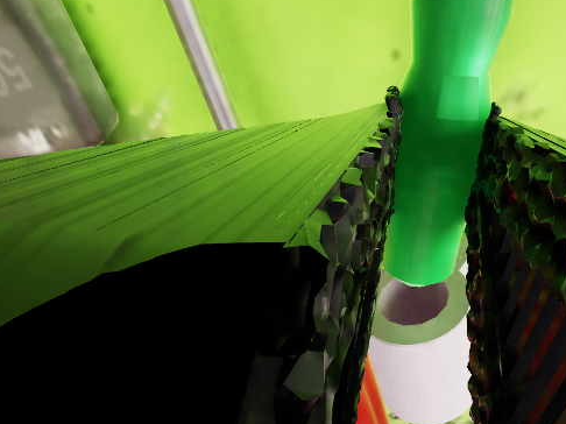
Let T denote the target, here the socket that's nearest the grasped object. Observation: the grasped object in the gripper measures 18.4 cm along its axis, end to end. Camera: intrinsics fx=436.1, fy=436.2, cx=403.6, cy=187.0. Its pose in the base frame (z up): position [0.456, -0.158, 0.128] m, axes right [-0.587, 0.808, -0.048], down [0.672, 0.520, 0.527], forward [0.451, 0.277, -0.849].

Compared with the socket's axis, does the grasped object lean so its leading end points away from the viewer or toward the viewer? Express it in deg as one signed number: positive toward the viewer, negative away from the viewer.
-4
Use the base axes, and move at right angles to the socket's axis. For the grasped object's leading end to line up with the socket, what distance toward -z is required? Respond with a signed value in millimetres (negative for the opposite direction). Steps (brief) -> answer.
Move to the right ≈ -1.8 mm, along [-0.70, 0.69, -0.17]
Move away from the viewer ≈ 7.0 mm, along [0.12, -0.12, -0.99]
z: -1.8 × -0.17 + 7.0 × -0.99 = -6.6 mm
Answer: 6.6
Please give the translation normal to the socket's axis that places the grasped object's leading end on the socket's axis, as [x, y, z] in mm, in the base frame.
[2.2, -2.1, -6.6]
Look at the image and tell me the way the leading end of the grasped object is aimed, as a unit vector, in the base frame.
[0.87, 0.49, -0.01]
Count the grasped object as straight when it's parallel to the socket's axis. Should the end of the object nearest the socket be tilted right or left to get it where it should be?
right
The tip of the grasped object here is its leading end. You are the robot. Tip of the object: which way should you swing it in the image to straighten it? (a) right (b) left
a
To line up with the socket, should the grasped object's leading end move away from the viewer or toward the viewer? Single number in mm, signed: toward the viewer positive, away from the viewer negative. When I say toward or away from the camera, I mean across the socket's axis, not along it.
-7.0
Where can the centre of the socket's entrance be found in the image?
(413, 296)
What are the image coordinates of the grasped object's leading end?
(415, 270)
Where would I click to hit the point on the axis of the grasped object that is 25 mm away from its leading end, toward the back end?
(429, 183)
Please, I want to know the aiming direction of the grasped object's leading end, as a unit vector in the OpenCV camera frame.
[-0.11, 0.83, 0.54]
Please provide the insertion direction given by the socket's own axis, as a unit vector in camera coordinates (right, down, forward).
[0.16, 0.84, 0.51]
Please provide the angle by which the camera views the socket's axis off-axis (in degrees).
45
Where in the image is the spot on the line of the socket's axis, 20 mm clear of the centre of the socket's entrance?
(401, 240)
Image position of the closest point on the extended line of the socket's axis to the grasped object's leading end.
(404, 253)
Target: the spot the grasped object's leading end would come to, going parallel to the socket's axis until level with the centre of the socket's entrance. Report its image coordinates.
(423, 314)
